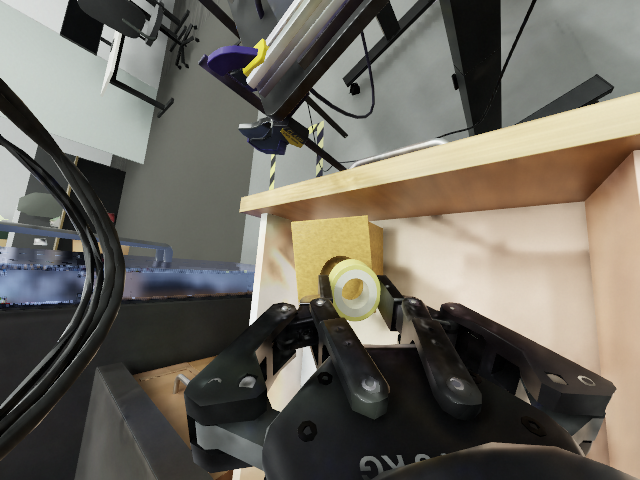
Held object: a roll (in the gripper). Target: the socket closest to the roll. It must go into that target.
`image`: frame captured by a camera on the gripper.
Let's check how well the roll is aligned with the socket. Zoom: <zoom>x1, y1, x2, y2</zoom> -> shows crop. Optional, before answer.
<zoom>300, 220, 410, 330</zoom>
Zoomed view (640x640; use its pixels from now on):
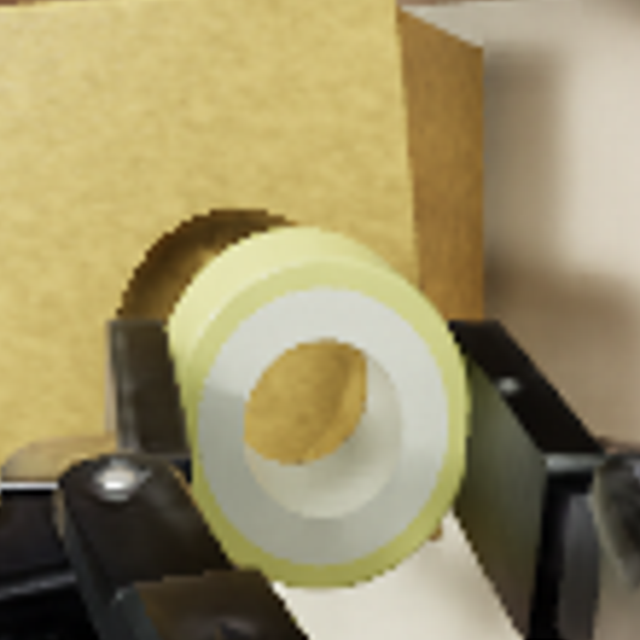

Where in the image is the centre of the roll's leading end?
x=295, y=383

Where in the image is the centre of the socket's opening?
x=241, y=355

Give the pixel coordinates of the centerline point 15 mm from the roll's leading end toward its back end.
x=320, y=428

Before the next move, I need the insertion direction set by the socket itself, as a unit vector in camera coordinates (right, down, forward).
[-0.07, -0.01, 1.00]

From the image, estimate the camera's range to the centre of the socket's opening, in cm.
20.1 cm

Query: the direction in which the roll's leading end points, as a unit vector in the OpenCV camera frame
[-0.06, -0.15, 0.99]

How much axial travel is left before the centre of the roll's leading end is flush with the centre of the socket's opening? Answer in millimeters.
Can't tell exactly from nearly end-on: probably 17 to 38 mm. A side view would settle it.

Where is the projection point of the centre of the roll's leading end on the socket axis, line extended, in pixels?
x=276, y=396

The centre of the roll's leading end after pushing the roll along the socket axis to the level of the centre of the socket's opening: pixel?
x=257, y=344

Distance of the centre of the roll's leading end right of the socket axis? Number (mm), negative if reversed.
2.4

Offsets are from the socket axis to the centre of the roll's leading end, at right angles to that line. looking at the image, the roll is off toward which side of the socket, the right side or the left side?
the right side

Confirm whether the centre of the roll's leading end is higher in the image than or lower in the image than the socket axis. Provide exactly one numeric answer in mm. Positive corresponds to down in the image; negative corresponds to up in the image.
-1.6
